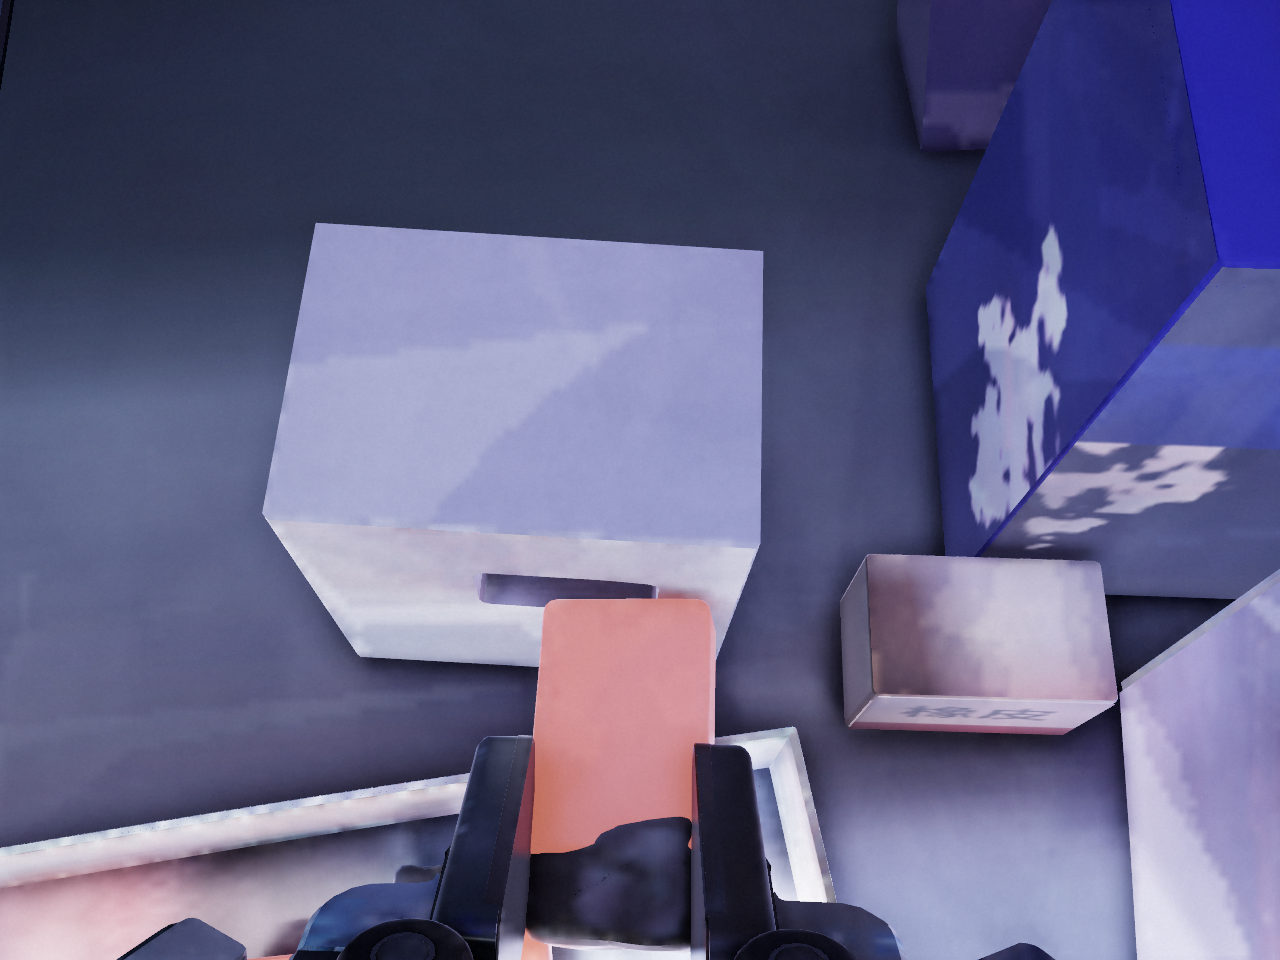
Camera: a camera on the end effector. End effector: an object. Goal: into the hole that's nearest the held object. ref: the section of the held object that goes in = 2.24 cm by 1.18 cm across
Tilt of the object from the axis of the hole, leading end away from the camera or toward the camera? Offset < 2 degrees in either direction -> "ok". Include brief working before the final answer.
Leading end at x=631, y=609
30 mm back along its center line: x=620, y=835
If it were straight, that would be at x=619, y=837
The difference has a component of 1.8 px toward the camera
At about 1.0 px/mm, that's 1.8 / 1.0 = 1.8 mm
Its back end leans asin(1.8 / 30) = 3° that way, so its leading end points away from the camera
=> Away
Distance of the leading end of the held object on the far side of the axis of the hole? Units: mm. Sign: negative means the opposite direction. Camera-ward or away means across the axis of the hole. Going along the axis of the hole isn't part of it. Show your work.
Leading end at x=631, y=609, hole at x=566, y=594
Gap along the axis ≈ 1.0 mm
Pushed straight in, it lands at x=631, y=602
Its miss has a component of 4.3 px away from the camera
Scale that way ≈ 2.23 px/mm
Offset = 4.3 / 2.23 = 1.9 mm
=> 1.9
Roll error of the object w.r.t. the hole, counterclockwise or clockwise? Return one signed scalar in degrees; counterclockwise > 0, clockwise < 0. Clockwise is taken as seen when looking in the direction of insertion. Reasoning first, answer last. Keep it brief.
Across its leading end, its midline runs from x=551, y=610 to x=712, y=608
Matched to the hole, that would run from x=549, y=604 to x=712, y=613
So it's rolled about 10° counterclockwise
=> 10
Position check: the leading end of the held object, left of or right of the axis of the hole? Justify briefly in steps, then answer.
Leading end at x=631, y=609, hole at x=566, y=594
Gap along the axis ≈ 1.0 mm
Pushed straight in, it lands at x=631, y=602
Its miss has a component of 65.1 px right
Scale that way ≈ 7.39 px/mm
Offset = 65.1 / 7.39 = 8.8 mm
=> Right
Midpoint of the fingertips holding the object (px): x=613, y=808
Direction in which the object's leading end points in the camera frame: [0.04, -0.89, 0.45]
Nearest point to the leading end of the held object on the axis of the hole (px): x=566, y=601
